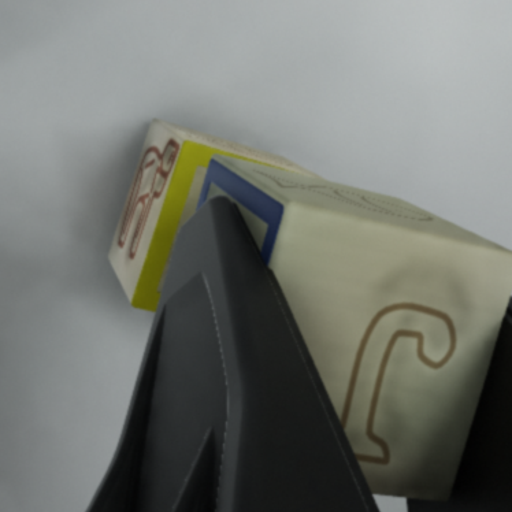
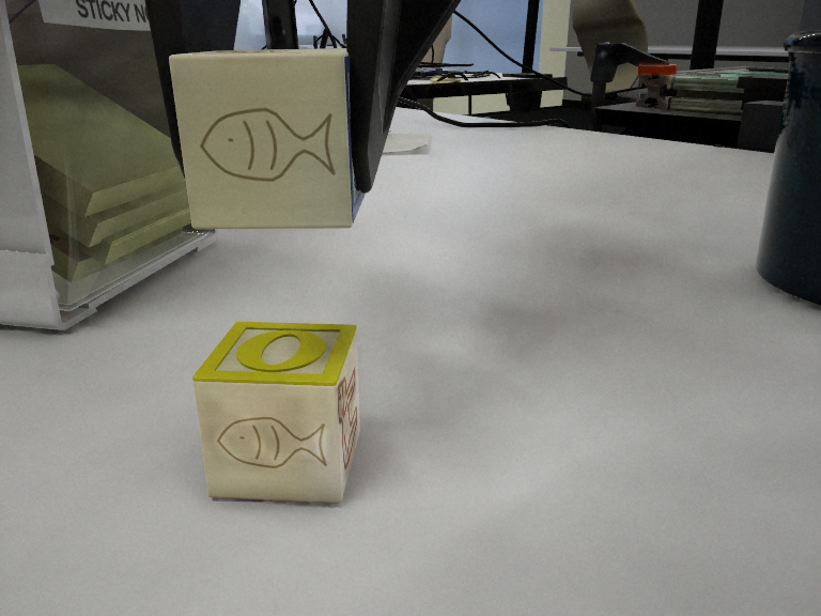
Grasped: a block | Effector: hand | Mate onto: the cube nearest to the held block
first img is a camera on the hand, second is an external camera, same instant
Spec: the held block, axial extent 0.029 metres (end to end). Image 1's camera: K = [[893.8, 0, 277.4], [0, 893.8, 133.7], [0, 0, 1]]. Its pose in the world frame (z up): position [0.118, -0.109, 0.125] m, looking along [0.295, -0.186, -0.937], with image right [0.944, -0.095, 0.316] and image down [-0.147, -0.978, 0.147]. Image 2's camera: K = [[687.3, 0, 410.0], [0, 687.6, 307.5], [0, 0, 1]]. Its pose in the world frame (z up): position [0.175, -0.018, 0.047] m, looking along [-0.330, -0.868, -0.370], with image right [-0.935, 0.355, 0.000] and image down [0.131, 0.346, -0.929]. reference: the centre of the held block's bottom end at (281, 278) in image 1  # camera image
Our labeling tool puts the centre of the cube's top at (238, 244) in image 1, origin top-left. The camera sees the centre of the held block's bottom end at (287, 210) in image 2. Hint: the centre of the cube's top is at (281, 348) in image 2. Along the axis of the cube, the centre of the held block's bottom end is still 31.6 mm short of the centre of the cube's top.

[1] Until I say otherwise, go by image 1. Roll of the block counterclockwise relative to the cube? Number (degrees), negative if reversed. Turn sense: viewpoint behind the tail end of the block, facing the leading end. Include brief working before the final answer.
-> Across its leading end, its midline runs from (251, 380) to (310, 175)
Matched to the cube, that would run from (247, 379) to (314, 177)
So it's rolled about 2° counterclockwise
Answer: 2
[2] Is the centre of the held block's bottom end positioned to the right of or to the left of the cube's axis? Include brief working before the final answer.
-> Leading end at (281, 278), cube at (238, 244)
Gap along the axis ≈ 31.6 mm
Pushed straight on, it lands at (221, 222)
Its miss has a component of 17.4 px left
Scale that way ≈ 5.74 px/mm
Offset = 17.4 / 5.74 = 3.0 mm
Answer: left
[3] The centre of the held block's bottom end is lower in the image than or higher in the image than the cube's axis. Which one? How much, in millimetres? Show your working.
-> Leading end at (281, 278), cube at (238, 244)
Gap along the axis ≈ 31.6 mm
Pushed straight on, it lands at (221, 222)
Its miss has a component of 23.6 px toward the top of the picture
Scale that way ≈ 5.75 px/mm
Offset = 23.6 / 5.75 = 4.1 mm
Answer: higher, 4.1 mm
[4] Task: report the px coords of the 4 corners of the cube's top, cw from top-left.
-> (184, 138), (341, 185), (288, 343), (129, 307)
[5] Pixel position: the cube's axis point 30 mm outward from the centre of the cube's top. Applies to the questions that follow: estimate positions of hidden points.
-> (298, 301)
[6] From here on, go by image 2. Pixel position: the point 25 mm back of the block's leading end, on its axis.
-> (276, 76)
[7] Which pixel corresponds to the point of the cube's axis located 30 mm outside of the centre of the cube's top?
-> (270, 213)
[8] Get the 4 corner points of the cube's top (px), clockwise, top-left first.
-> (235, 320), (357, 324), (336, 382), (190, 377)
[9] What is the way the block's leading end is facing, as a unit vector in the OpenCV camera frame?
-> [0.02, 0.93, 0.37]
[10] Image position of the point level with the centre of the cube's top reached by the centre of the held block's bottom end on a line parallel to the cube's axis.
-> (297, 355)
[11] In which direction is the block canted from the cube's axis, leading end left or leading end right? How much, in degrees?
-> right, 1°
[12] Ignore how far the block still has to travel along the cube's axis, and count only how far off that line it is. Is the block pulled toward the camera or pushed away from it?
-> pulled
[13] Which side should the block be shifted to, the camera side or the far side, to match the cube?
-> The far side, 3.9 mm.
